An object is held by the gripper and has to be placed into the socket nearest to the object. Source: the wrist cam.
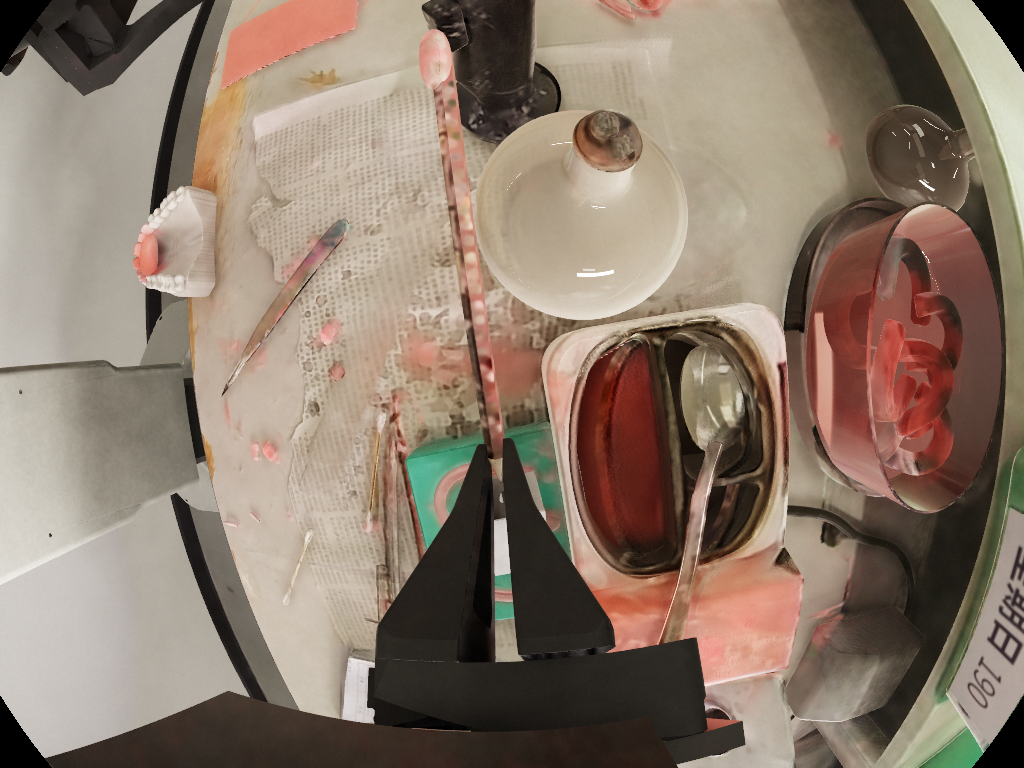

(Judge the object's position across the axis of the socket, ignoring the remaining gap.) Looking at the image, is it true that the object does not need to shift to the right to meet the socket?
No
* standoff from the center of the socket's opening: 8.3 mm
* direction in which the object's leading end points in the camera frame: [0.13, 0.95, 0.30]
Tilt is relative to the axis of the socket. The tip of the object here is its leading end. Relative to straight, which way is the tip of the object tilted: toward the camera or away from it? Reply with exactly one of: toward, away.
toward
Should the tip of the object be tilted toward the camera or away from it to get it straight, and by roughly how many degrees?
Away from the camera, 16°
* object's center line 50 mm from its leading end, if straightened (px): (477, 364)
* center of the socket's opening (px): (510, 496)
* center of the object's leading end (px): (501, 483)
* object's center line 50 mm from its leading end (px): (480, 347)
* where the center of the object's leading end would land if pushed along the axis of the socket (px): (504, 497)
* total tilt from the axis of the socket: 16°
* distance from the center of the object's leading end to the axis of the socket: 2.3 mm
